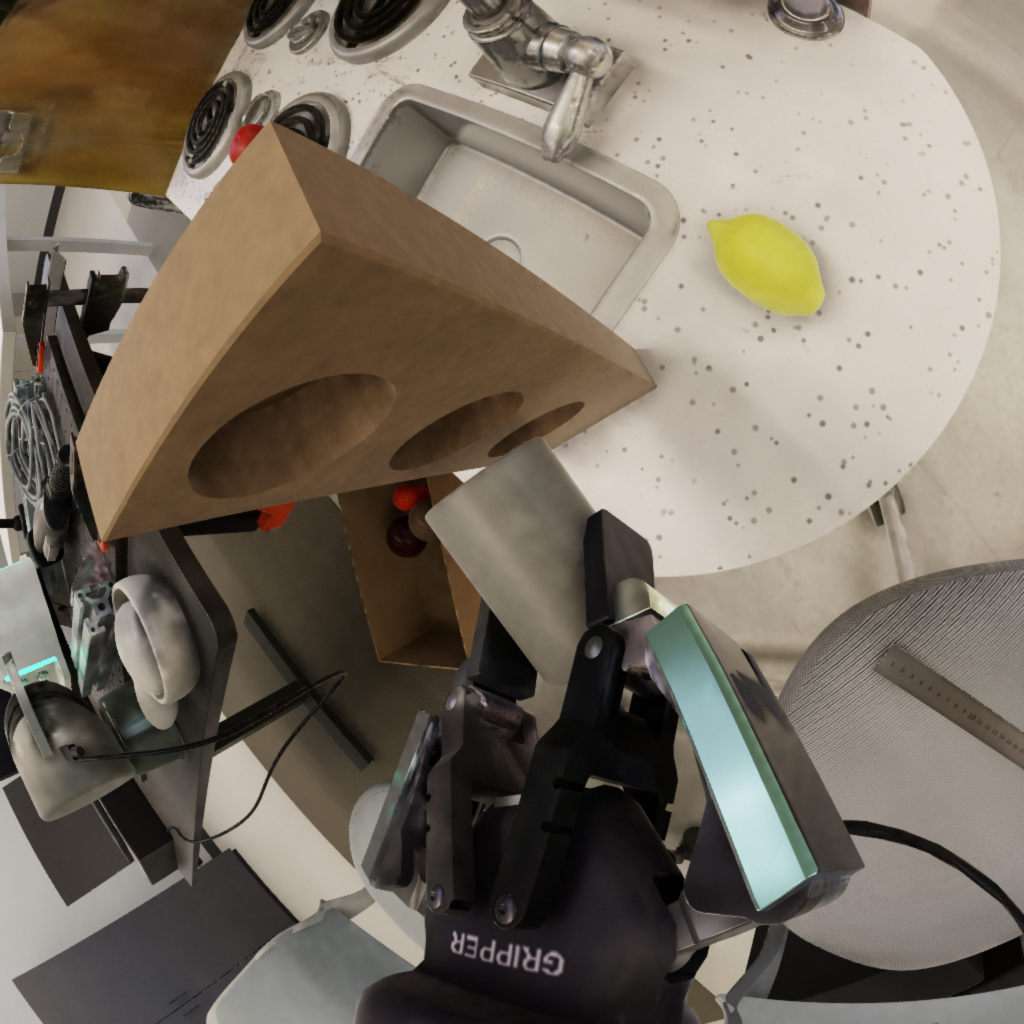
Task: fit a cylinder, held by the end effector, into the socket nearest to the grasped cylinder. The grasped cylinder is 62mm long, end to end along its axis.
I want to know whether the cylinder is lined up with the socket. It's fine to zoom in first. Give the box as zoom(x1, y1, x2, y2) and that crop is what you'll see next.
zoom(310, 360, 660, 710)
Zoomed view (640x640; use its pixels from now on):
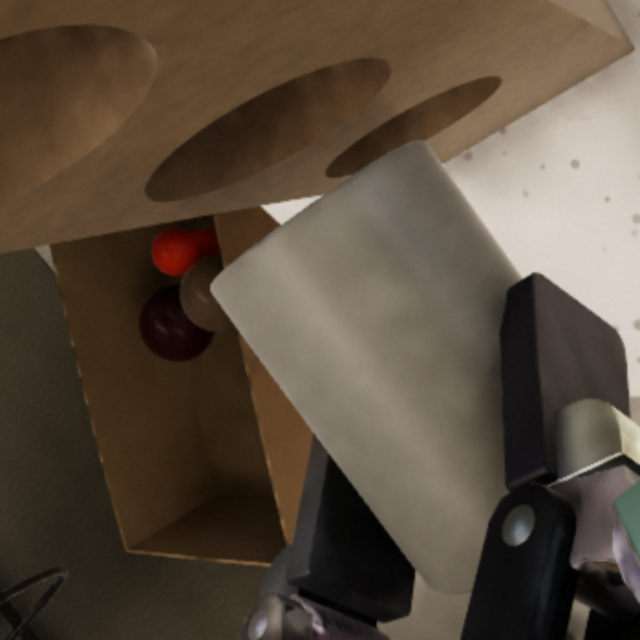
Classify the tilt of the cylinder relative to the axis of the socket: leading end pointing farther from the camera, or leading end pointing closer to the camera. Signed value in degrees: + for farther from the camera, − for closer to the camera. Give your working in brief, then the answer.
If it were straight, the cylinder would be seen about 82° from end-on
It's seen about 85° from end-on
Its back end leans 85 - 82 = 3° farther from the camera, so its leading end points closer to the camera
Answer: -3
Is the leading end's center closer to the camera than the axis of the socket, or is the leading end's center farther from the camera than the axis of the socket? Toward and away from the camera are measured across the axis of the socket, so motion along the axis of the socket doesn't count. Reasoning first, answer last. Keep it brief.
Leading end at [314, 211], socket at [270, 133]
Gap along the axis ≈ 13.6 mm
Pushed straight in, it lands at [276, 140]
Its miss has a component of 8.7 px farther from the camera
Scale that way ≈ 1.46 px/mm
Offset = 8.7 / 1.46 = 6.0 mm
Answer: farther
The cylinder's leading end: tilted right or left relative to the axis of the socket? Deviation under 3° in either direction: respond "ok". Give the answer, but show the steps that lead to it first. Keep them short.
Leading end at [314, 211]
50 mm back along its center line: [491, 458]
If it were straight, that would be at [457, 484]
The difference has a component of 42.1 px right
At about 6.11 px/mm, that's 42.1 / 6.11 = 6.9 mm
Its back end leans asin(6.9 / 50) = 8° that way, so its leading end points left
Answer: left
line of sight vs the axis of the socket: 76°
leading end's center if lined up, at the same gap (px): [309, 208]
